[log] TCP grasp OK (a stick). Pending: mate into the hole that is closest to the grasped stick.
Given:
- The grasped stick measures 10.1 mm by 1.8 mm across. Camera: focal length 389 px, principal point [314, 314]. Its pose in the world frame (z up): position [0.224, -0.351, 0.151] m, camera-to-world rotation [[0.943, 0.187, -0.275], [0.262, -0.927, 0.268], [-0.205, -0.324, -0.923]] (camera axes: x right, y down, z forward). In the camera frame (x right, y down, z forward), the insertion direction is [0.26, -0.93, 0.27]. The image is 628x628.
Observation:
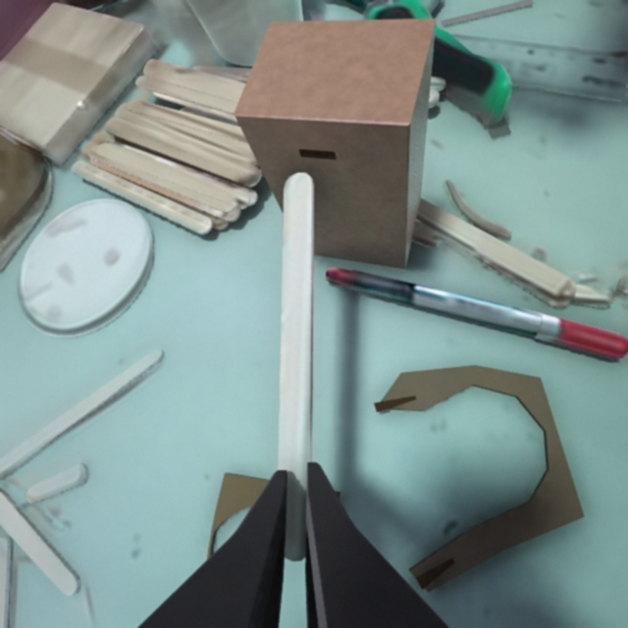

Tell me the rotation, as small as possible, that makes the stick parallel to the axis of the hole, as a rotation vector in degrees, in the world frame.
[-9, 0, -13]
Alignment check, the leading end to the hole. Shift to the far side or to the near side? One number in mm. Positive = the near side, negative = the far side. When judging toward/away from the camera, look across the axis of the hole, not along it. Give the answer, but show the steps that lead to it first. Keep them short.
Leading end at [298, 174], hole at [317, 154]
Gap along the axis ≈ 5.3 mm
Pushed straight in, it lands at [303, 160]
Its miss has a component of 10.6 px to the far side
Scale that way ≈ 1.99 px/mm
Offset = 10.6 / 1.99 = 5.3 mm
Answer: 5.3
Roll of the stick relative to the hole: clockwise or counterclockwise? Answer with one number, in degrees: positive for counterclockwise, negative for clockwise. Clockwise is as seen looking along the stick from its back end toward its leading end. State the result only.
11
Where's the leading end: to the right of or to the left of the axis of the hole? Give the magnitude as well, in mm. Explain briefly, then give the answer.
Leading end at [298, 174], hole at [317, 154]
Gap along the axis ≈ 5.3 mm
Pushed straight in, it lands at [303, 160]
Its miss has a component of 11.8 px left
Scale that way ≈ 3.17 px/mm
Offset = 11.8 / 3.17 = 3.7 mm
Answer: 3.7 mm left
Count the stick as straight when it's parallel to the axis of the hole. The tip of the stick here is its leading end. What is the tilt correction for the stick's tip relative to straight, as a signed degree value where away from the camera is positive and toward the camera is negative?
+3°
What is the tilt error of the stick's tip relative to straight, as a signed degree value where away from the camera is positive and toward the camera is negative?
-3°
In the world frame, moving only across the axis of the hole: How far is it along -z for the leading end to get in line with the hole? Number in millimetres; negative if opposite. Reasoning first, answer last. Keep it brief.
Move right ≈ 3.7 mm, along [0.91, 0.00, -0.41]
Move to the far side ≈ -5.4 mm, along [-0.41, 0.00, -0.91]
z: 3.7 × -0.41 + -5.4 × -0.91 = 3.4 mm
Answer: -3.4
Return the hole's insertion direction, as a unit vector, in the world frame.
[0.00, 1.00, 0.00]
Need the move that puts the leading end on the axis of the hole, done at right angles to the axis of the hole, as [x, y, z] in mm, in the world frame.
[5.6, 0.0, 3.3]
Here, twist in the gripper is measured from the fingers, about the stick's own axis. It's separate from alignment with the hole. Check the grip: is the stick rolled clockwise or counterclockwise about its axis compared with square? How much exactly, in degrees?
25 degrees counterclockwise
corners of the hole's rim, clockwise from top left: [298, 148], [334, 151], [336, 159], [301, 157]
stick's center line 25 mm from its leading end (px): [297, 248]
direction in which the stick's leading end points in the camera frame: [0.01, -0.98, 0.18]
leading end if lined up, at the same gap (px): [313, 168]
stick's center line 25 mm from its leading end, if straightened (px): [276, 242]
